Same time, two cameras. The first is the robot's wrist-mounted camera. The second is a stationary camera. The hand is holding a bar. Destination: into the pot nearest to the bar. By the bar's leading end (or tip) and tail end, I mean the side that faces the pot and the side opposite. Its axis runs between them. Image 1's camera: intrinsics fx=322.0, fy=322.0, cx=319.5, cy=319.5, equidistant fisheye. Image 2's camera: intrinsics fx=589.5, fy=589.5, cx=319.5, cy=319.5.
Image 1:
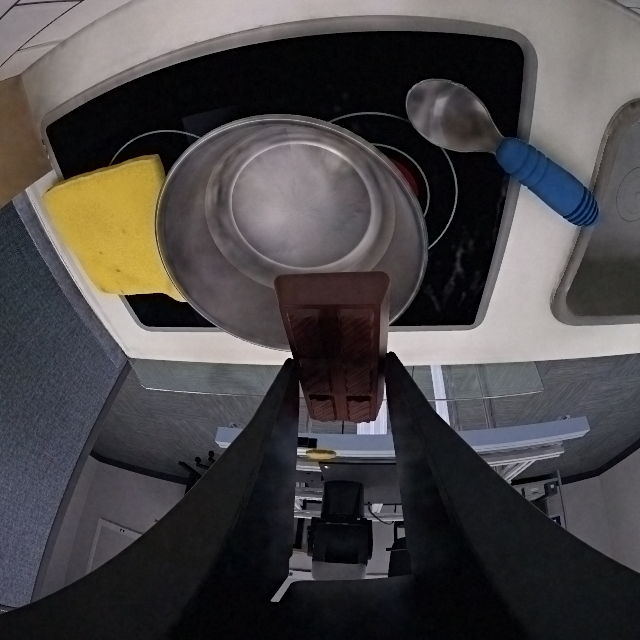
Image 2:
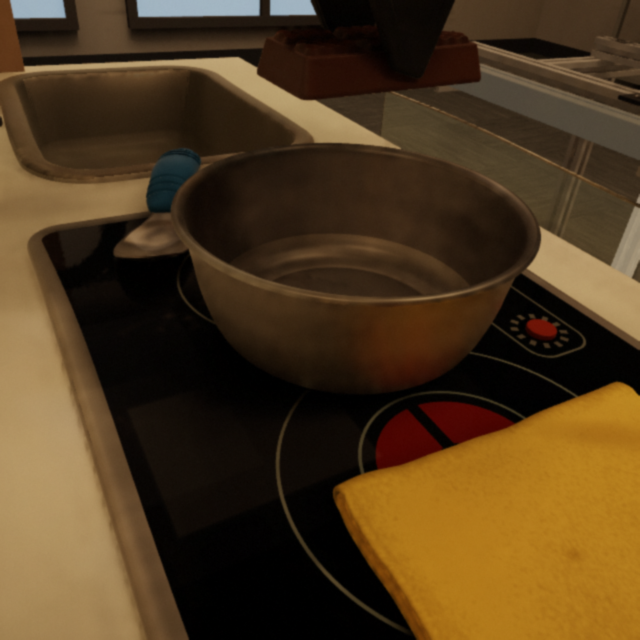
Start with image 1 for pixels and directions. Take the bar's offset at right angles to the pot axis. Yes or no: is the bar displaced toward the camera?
No
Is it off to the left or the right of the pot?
right
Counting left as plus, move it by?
26.5 mm
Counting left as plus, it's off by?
-26.5 mm
